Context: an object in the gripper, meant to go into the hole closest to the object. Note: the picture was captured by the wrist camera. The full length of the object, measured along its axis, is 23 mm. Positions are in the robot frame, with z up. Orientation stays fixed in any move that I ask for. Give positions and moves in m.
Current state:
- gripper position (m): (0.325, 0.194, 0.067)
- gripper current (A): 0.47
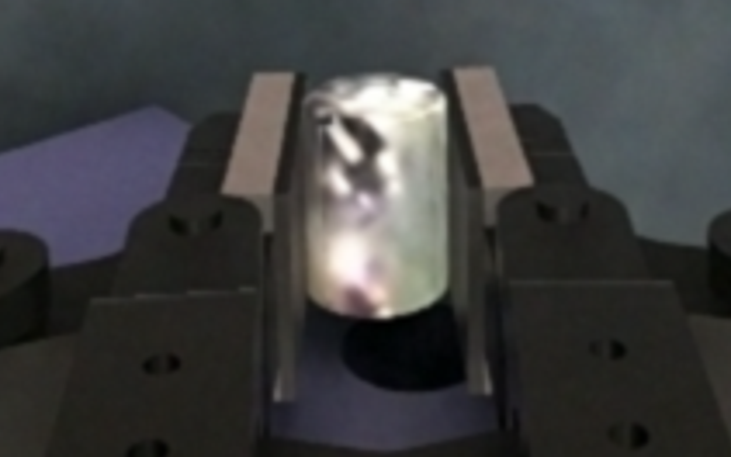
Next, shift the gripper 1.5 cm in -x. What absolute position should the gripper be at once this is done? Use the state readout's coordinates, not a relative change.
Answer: (0.310, 0.194, 0.067)
